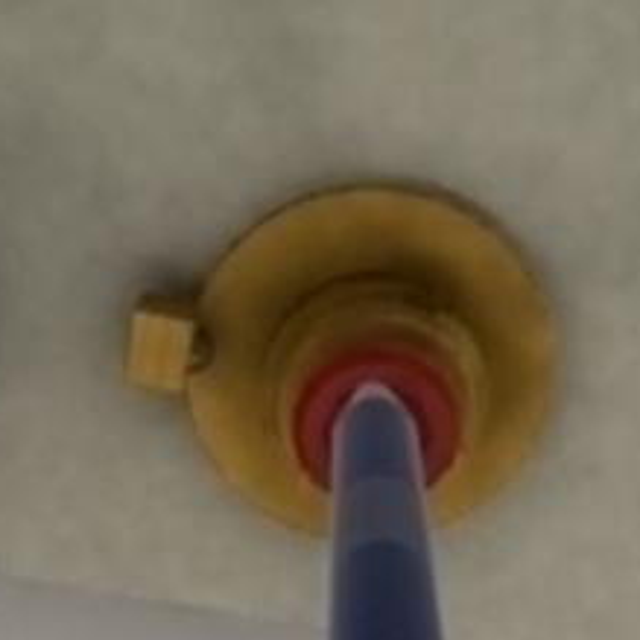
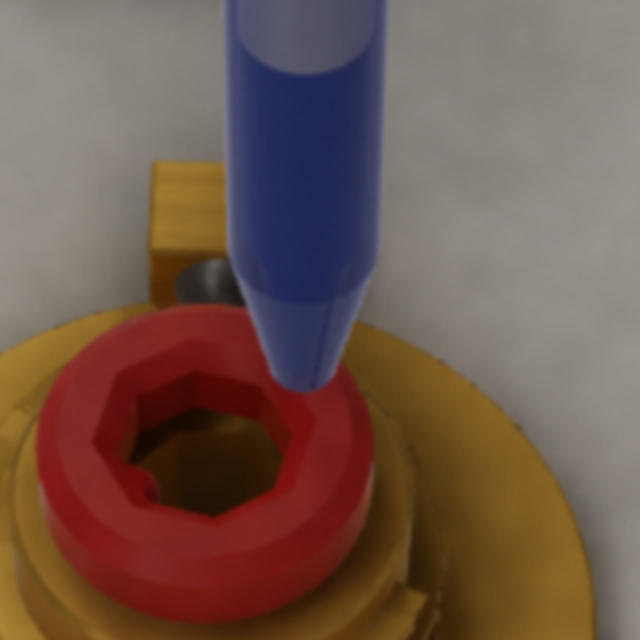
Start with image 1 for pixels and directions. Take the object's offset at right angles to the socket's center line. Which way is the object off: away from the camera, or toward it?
toward
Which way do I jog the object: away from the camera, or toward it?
away
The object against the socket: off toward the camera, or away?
toward the camera
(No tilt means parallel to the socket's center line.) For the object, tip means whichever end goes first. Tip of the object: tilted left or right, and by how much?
Right by 2°
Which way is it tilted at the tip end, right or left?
right
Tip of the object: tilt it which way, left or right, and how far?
2° to the left
